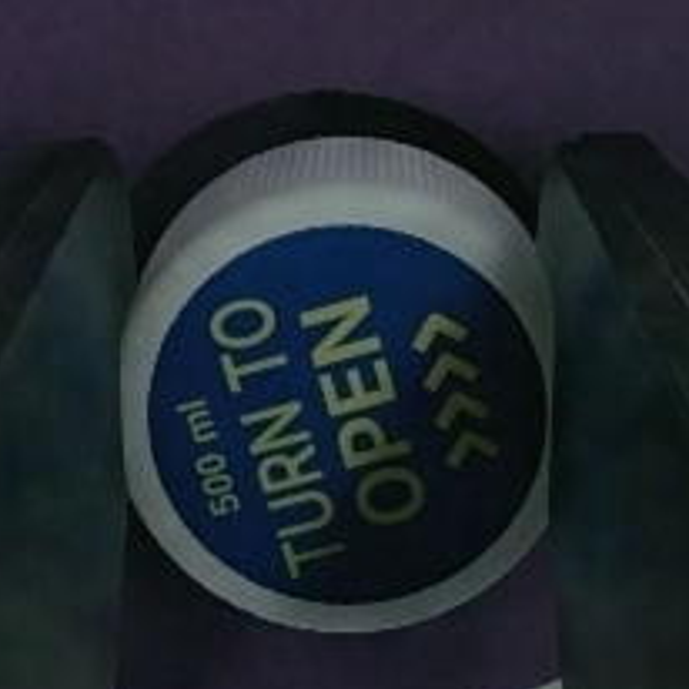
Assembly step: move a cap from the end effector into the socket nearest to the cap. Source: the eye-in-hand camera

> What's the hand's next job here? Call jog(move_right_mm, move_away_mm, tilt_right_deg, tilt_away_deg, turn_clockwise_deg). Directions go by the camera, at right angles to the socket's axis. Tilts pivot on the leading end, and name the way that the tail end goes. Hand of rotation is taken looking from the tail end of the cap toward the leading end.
jog(-1.2, -0.2, 0, 6, 0)
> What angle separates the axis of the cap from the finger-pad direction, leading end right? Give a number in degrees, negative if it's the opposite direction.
0
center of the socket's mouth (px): [330, 326]
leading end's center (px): [346, 351]
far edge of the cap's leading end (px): [343, 551]
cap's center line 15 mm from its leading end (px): [347, 416]
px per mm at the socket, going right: 13.9
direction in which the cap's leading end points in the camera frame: [-0.02, -0.31, 0.95]
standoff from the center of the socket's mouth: 4.1 mm
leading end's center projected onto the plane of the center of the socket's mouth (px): [346, 329]
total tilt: 6 degrees
